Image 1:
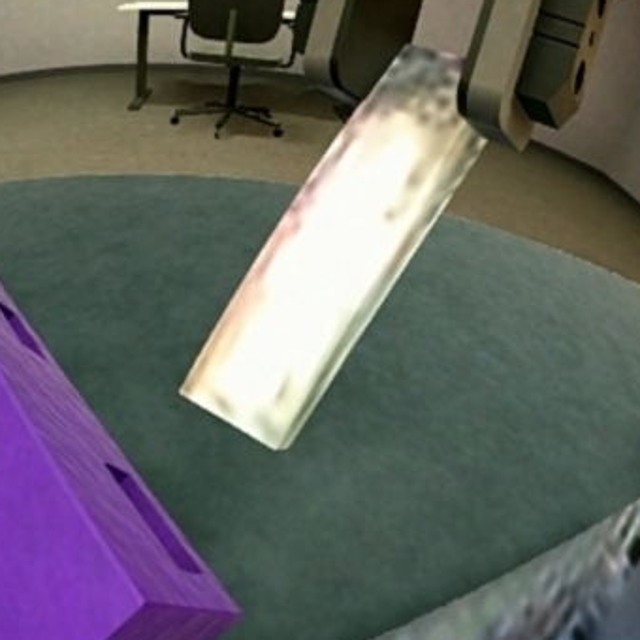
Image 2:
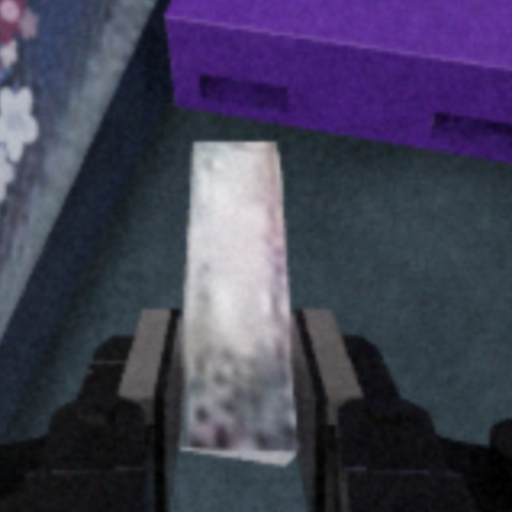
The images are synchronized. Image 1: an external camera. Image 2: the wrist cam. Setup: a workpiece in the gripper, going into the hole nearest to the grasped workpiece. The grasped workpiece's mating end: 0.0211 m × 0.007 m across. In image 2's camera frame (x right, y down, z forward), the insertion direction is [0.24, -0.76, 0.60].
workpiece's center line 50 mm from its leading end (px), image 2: (235, 318)
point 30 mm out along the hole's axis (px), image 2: (215, 187)
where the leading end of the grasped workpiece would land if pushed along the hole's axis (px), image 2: (253, 94)
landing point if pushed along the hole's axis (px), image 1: (144, 506)
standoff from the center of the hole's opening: 19.0 mm
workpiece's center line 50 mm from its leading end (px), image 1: (389, 171)
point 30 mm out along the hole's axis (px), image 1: (295, 386)

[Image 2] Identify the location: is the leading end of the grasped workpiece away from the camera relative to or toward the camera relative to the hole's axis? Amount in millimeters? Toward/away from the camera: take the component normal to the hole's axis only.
toward, 0.5 mm
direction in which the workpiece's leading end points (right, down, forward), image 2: [0.01, -0.63, 0.78]
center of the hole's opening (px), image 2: (243, 93)
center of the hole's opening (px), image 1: (152, 517)
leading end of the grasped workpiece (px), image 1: (232, 424)

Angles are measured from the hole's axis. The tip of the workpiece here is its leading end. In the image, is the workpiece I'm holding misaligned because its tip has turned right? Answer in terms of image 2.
No

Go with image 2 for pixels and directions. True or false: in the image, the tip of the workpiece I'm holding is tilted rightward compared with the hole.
False
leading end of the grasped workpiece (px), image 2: (235, 152)

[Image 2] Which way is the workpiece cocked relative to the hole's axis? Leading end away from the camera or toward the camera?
away

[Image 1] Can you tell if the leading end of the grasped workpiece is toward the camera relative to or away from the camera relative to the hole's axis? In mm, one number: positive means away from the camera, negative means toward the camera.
+1.2
